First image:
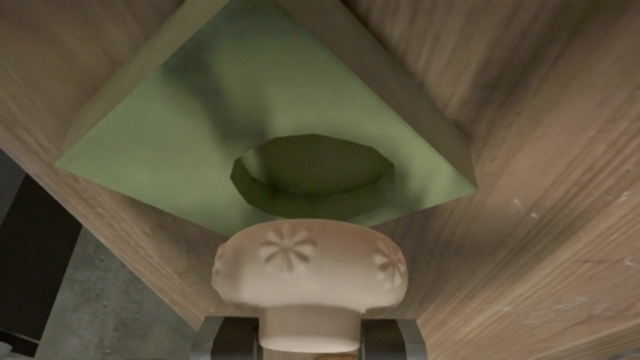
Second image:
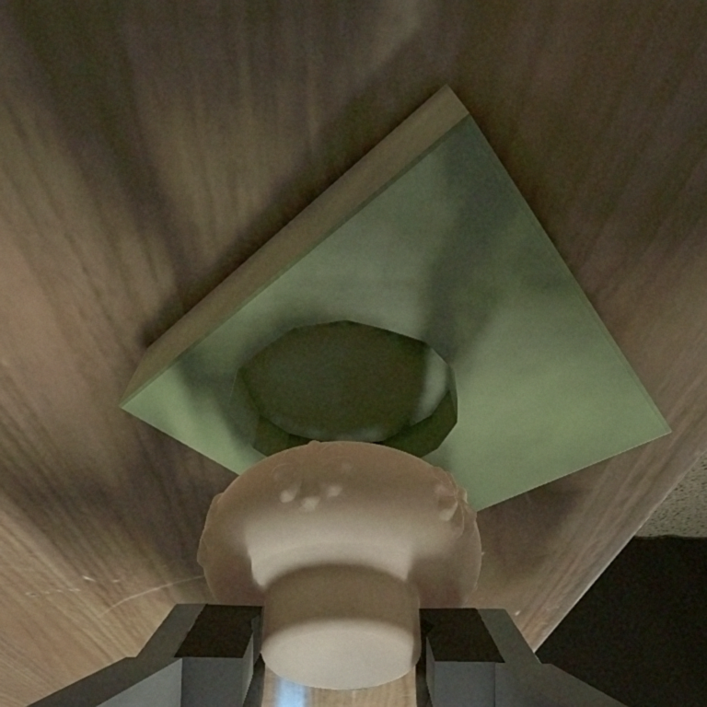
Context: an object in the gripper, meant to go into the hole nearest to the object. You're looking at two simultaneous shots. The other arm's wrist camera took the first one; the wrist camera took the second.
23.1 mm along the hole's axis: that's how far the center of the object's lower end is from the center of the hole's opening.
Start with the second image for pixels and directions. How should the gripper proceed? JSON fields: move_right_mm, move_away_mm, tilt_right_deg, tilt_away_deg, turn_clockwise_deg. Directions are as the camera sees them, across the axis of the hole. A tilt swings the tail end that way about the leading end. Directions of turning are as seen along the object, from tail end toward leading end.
{"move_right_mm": 0.3, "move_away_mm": -5.2, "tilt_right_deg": 0, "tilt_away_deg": 4, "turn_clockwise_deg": 0}
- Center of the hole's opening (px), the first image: (314, 185)
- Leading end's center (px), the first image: (312, 246)
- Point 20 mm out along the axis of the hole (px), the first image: (312, 243)
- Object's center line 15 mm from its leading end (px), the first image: (310, 299)
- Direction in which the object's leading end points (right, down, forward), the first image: [0.03, -0.89, 0.46]
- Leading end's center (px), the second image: (343, 513)
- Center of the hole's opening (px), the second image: (345, 412)
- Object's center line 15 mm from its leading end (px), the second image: (342, 586)
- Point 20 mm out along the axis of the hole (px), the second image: (345, 486)
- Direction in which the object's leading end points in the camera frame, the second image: [-0.01, -0.59, 0.81]
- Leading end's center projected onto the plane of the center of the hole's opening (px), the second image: (344, 426)
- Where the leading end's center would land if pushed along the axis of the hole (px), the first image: (315, 177)
